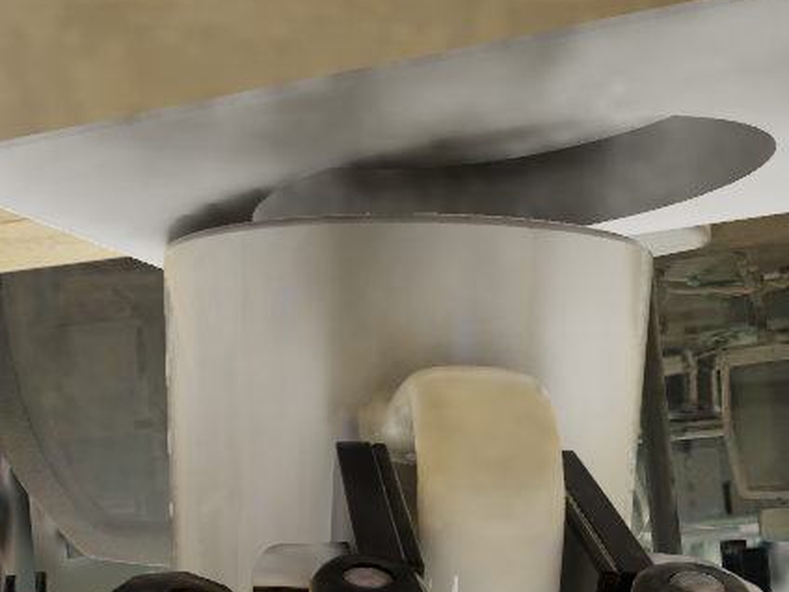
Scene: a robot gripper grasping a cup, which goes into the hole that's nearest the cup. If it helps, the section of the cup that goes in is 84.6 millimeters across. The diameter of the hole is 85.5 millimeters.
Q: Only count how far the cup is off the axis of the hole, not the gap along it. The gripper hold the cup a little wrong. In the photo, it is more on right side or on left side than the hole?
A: Left side

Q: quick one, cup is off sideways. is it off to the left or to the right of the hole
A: to the left

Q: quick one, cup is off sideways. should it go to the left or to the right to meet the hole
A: to the right

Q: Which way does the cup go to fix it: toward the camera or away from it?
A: Toward the camera, 5.6 mm.

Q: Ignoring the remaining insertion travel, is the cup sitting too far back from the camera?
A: Yes.

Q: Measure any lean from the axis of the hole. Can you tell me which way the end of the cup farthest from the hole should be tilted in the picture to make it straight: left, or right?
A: Right

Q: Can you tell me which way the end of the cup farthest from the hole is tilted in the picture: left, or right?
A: Left
